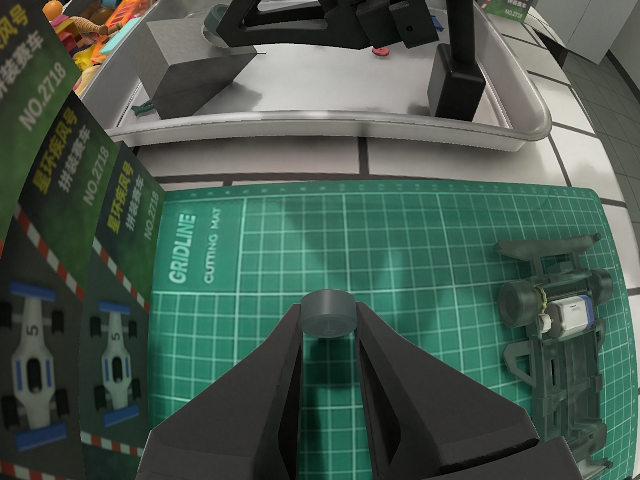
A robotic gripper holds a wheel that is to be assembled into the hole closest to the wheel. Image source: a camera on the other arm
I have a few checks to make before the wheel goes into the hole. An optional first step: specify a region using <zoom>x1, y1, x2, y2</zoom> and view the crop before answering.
<zoom>160, 0, 260, 100</zoom>
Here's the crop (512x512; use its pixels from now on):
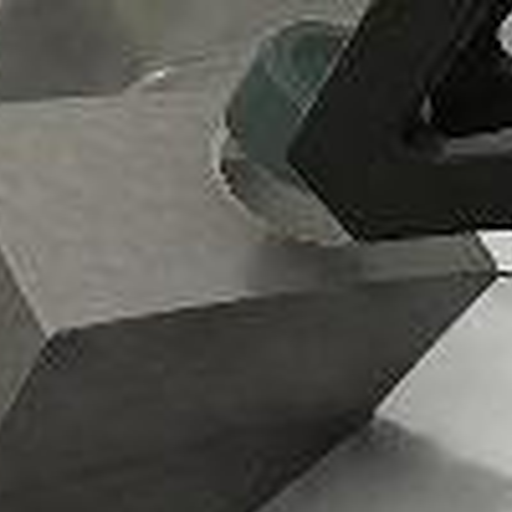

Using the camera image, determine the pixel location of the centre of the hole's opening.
[300, 180]

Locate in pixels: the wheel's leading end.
[306, 142]

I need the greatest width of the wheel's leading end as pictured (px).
177 px

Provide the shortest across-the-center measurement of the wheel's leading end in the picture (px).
98 px

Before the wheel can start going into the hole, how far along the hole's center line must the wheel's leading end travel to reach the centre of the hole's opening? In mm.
9.4 mm

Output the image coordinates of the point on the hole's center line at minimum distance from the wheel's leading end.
[340, 128]

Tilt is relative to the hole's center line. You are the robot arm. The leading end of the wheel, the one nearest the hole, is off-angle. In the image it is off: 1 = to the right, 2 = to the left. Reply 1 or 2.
1

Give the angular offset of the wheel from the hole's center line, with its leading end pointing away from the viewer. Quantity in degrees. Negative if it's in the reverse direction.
-1

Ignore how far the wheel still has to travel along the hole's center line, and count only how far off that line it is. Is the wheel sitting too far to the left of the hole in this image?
Yes

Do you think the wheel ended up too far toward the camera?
Yes

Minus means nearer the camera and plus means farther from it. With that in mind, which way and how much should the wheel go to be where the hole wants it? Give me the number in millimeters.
+6.4 mm
